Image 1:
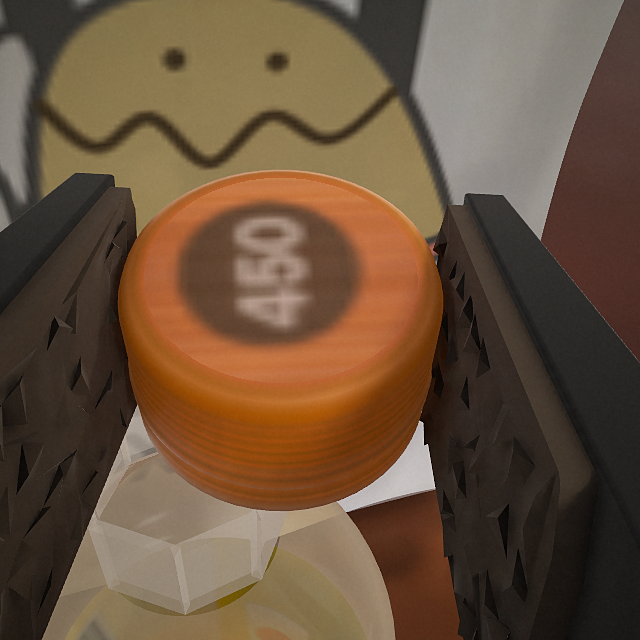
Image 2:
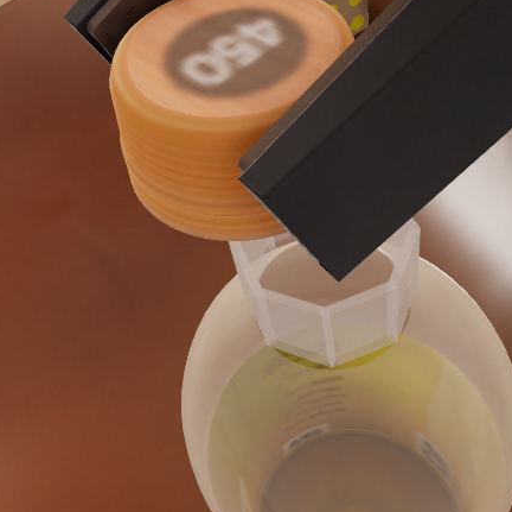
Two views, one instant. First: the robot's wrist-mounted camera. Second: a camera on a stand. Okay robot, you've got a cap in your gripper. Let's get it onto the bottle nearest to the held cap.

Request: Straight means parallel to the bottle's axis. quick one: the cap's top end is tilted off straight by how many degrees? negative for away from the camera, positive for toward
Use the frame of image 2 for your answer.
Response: -2°
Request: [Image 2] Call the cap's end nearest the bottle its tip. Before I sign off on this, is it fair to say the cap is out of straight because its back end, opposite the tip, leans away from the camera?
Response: Yes
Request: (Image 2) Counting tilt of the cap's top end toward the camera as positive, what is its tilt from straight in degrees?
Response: -2°
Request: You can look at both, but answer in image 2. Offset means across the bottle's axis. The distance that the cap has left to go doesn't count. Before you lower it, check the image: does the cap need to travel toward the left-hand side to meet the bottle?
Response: No
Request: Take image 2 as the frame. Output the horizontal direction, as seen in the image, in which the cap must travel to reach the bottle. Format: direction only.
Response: right
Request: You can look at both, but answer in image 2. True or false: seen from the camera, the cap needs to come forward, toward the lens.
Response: True
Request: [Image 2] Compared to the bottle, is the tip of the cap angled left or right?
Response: Left.
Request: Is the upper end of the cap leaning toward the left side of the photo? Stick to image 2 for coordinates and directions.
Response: No
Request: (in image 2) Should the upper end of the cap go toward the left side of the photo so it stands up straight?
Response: Yes
